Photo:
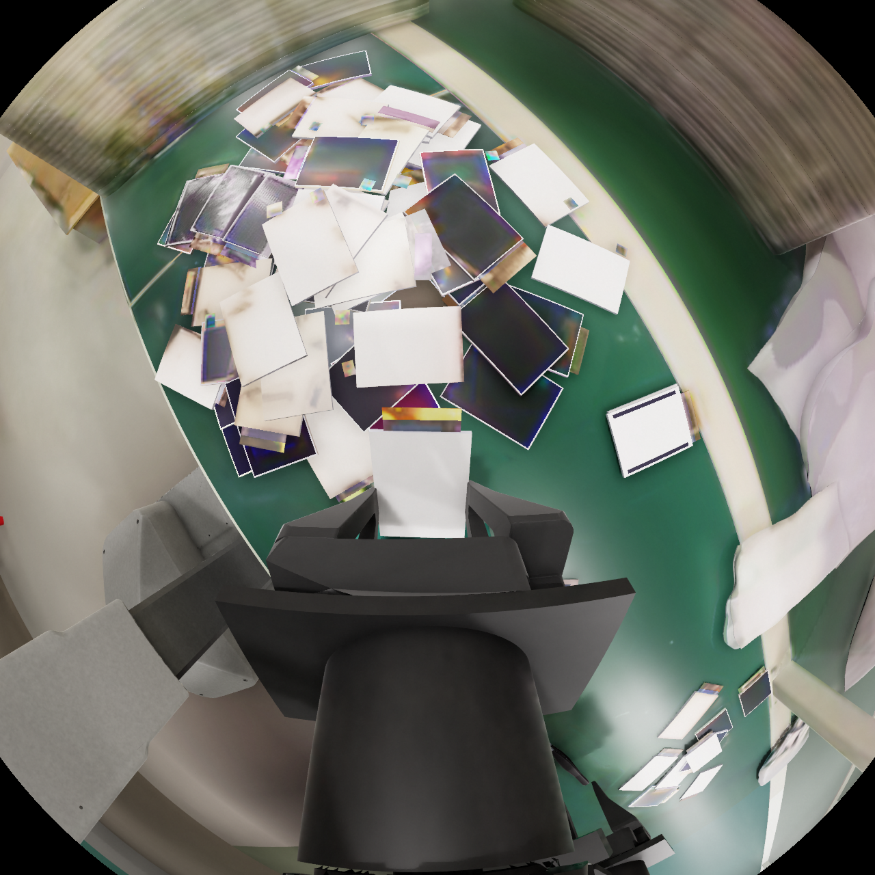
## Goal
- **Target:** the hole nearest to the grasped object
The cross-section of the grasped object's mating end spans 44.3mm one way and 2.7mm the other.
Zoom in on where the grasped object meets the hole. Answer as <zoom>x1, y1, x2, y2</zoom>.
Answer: <zoom>260, 340, 520, 600</zoom>
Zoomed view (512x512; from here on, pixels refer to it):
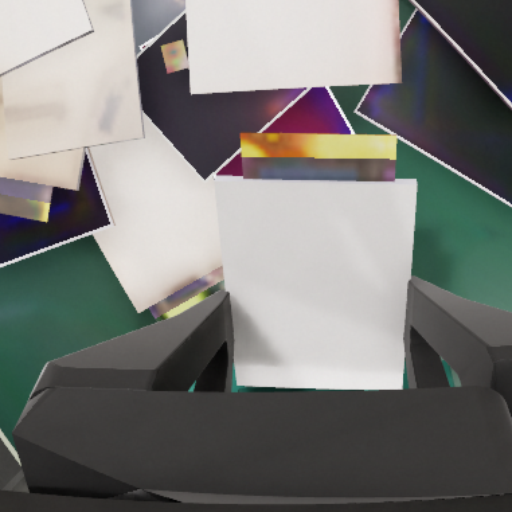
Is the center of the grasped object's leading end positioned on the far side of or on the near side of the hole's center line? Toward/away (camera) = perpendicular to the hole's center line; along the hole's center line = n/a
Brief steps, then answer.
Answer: Leading end at [319, 385], hole at [319, 392]
Gap along the axis ≈ 4.1 mm
Pushed straight in, it lands at [319, 397]
Its miss has a component of 5.7 px to the near side
Scale that way ≈ 2.12 px/mm
Offset = 5.7 / 2.12 = 2.7 mm
Answer: near side
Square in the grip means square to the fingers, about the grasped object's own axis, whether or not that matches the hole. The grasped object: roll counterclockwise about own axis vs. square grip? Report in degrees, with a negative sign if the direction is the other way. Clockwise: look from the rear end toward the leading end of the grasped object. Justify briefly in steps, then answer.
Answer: Across its leading end, its midline runs from [239, 382] to [399, 387]
Square in the fingers, that would run from [239, 386] to [399, 383]
So it's rolled about 4° clockwise
Answer: -4
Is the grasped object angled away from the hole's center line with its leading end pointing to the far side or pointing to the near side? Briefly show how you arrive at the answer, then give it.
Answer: If it were straight, the grasped object would be seen about 55° from end-on
It's seen about 44° from end-on
Its rear end leans 55 - 44 = 11° to the near side, so its leading end points to the far side
Answer: far side
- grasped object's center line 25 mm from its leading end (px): [318, 315]
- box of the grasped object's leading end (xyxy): [238, 378, 399, 390]
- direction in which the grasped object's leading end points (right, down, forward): [-0.02, 0.86, 0.52]
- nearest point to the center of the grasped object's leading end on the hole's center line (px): [319, 379]
